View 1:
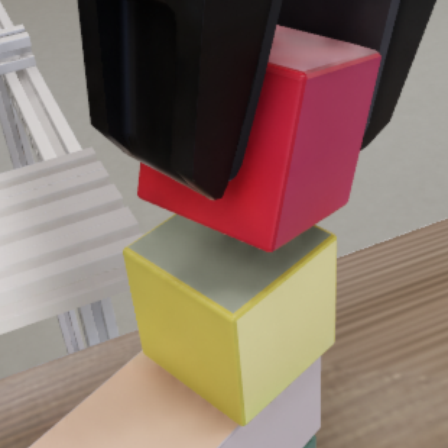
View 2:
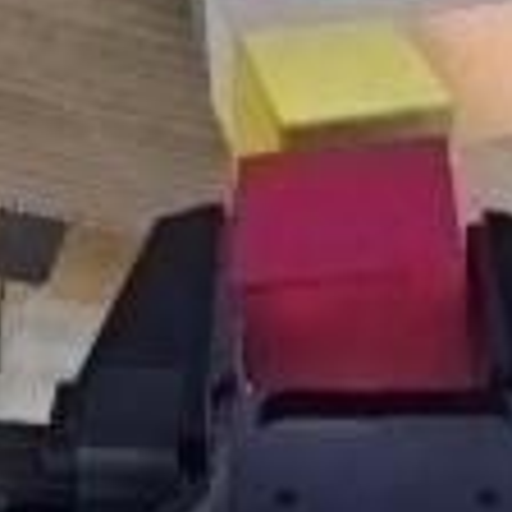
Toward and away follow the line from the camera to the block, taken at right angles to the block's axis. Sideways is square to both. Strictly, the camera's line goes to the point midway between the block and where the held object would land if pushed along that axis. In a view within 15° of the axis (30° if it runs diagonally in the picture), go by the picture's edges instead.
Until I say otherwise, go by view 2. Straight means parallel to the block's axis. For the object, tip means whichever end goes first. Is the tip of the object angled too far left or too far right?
Too far right
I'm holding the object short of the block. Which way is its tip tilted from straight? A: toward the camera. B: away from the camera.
B
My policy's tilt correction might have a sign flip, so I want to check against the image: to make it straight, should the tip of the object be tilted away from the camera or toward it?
The tip should be tilted toward the camera.
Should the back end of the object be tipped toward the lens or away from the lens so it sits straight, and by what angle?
Away from the lens, 8°
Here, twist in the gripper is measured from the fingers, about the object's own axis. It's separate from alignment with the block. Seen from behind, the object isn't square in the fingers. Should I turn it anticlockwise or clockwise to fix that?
clockwise
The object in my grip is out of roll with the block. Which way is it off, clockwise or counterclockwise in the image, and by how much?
Counterclockwise, by 10°.
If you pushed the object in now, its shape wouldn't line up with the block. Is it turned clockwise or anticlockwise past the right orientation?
It's turned anticlockwise past it.
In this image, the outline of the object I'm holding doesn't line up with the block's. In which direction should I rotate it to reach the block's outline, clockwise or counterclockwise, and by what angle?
Clockwise, 10°.
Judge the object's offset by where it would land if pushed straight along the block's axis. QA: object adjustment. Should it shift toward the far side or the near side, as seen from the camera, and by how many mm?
Far side, 2.7 mm
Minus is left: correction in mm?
3.7 mm
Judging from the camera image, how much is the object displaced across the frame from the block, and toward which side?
3.7 mm toward the left
